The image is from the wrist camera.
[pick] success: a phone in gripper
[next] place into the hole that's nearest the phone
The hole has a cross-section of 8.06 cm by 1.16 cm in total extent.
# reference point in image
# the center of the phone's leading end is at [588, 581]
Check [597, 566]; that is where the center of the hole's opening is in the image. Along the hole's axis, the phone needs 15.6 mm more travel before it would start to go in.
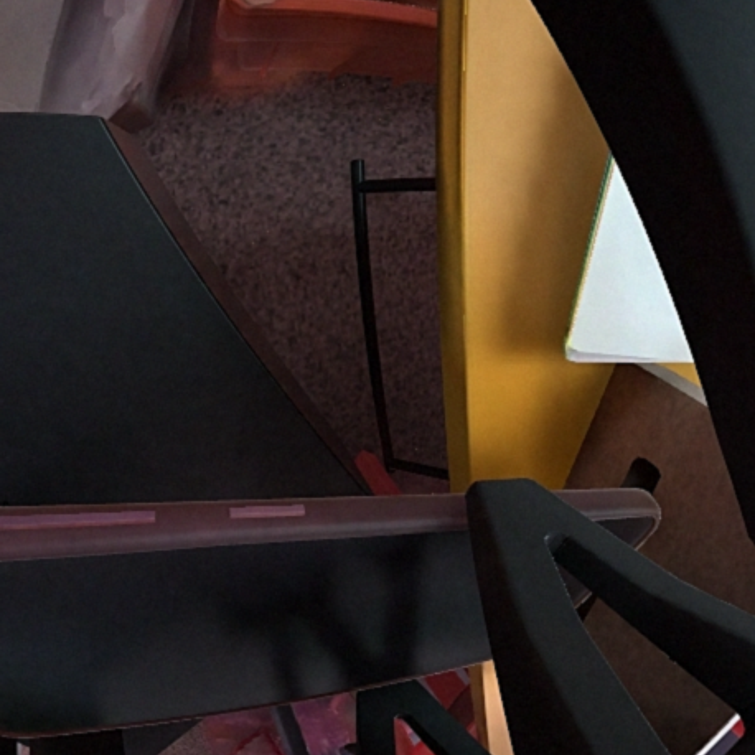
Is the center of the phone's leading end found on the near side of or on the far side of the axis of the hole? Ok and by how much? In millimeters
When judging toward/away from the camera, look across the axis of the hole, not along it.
10 mm to the near side

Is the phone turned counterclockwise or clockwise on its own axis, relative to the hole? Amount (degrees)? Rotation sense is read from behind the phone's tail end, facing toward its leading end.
15° clockwise

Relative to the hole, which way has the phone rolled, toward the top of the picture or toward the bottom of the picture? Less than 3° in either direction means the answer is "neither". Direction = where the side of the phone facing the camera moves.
down

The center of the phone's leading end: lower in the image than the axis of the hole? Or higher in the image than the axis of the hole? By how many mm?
4 mm lower

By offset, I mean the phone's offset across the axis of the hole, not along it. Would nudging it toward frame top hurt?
No
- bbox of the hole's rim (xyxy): [548, 458, 656, 654]
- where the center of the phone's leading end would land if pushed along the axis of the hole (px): [621, 573]
